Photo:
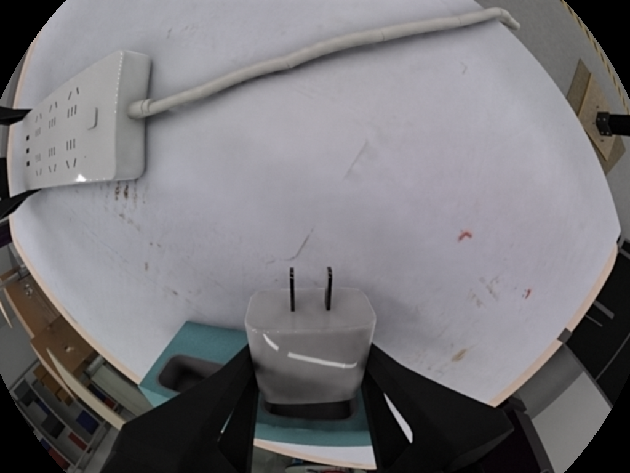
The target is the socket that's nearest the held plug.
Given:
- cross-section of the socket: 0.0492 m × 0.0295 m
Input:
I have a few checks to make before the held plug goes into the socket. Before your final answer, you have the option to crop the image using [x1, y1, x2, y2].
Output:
[180, 200, 440, 460]
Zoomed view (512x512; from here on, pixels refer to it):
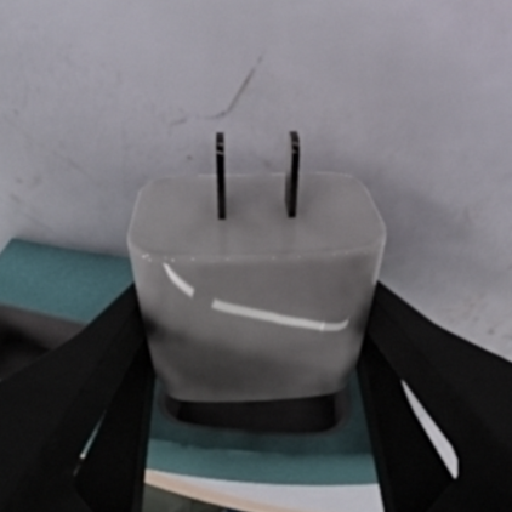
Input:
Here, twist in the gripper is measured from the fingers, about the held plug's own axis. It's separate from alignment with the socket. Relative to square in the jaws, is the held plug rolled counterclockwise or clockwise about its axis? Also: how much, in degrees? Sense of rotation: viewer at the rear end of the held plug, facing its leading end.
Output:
counterclockwise, 2°
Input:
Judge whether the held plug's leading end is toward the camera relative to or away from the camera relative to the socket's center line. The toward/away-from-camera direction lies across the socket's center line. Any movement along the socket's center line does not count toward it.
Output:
toward
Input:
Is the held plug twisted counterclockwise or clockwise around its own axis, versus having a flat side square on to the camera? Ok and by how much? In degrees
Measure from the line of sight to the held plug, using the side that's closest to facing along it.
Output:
counterclockwise, 4°
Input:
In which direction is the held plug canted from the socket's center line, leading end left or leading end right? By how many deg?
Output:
left, 1°
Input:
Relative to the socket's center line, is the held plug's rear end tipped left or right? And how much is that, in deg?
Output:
right, 1°
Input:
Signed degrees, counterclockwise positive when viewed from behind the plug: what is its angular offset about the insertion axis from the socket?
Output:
+9
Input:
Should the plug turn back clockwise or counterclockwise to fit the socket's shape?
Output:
clockwise
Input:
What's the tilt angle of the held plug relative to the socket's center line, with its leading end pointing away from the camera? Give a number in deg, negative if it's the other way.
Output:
-1
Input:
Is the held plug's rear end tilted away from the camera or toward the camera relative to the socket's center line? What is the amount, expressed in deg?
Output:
away, 1°
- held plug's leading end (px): [254, 359]
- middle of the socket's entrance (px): [255, 387]
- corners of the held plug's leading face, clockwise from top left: [165, 321], [335, 315], [356, 394], [157, 403]
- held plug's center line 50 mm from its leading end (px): [256, 203]
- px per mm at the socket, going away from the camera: 2.8
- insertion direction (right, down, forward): [0.00, 0.94, 0.33]
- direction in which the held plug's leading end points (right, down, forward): [-0.02, 0.95, 0.32]
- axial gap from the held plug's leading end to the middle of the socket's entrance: 18.1 mm
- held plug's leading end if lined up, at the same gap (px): [254, 351]
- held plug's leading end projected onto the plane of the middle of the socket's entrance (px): [255, 394]
